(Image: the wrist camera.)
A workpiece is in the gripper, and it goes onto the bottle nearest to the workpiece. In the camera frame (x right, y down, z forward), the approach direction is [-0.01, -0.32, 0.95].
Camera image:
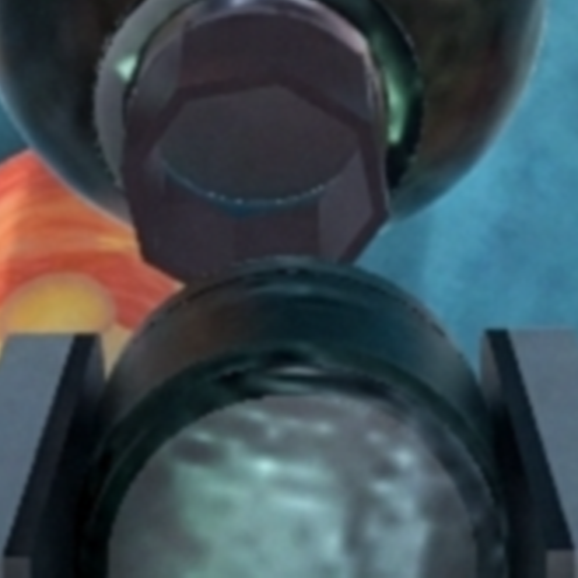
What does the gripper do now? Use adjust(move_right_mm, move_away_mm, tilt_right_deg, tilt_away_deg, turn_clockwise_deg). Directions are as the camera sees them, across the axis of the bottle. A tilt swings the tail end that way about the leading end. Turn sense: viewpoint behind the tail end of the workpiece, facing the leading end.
adjust(-3.2, -4.3, 0, 9, 0)
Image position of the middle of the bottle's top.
x=255, y=193
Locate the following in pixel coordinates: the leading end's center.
x=291, y=442
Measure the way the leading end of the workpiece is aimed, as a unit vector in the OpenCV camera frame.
[-0.01, -0.16, 0.99]
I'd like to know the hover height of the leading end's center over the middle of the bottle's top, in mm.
31.2
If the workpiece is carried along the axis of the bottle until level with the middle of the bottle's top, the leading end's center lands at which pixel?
x=290, y=236
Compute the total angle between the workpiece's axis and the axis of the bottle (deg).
9.2
